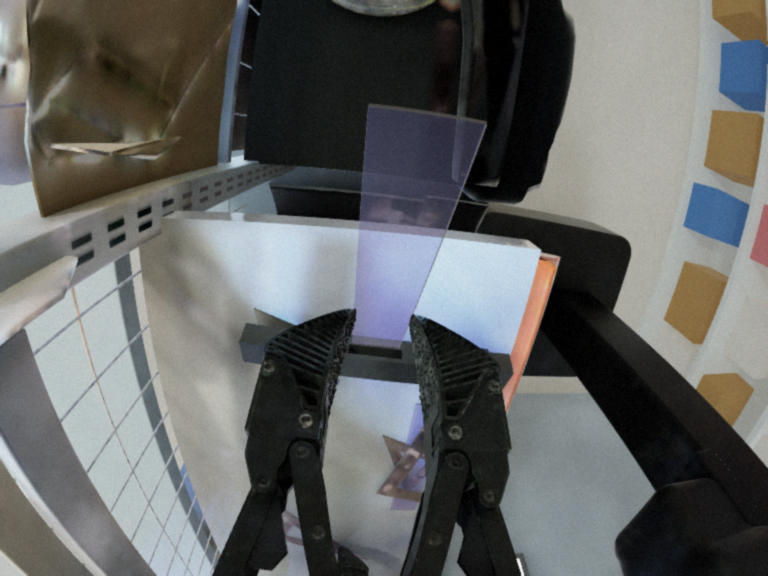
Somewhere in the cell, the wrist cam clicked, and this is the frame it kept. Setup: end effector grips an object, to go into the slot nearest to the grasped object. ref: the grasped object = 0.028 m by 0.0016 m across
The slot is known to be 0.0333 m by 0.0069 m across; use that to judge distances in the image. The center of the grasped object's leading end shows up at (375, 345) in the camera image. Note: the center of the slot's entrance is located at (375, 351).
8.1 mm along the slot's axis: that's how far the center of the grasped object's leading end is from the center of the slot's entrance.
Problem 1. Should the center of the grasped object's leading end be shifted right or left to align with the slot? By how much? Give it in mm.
right, 0.5 mm

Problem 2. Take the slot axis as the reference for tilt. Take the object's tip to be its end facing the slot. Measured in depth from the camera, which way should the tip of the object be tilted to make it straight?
Toward the camera

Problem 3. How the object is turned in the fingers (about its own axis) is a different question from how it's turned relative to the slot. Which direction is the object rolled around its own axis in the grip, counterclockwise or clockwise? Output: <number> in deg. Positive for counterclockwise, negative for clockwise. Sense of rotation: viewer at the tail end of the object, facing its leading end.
0

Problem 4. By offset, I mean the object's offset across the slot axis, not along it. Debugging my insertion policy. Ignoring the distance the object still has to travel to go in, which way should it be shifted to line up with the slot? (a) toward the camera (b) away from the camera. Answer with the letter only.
b
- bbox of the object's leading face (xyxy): [352, 341, 399, 349]
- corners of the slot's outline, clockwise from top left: (348, 344), (402, 350), (402, 359), (347, 352)
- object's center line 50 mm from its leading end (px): (383, 311)
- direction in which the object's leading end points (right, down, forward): [-0.10, 0.47, 0.88]
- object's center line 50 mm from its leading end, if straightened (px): (388, 284)
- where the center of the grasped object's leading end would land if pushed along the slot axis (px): (374, 353)
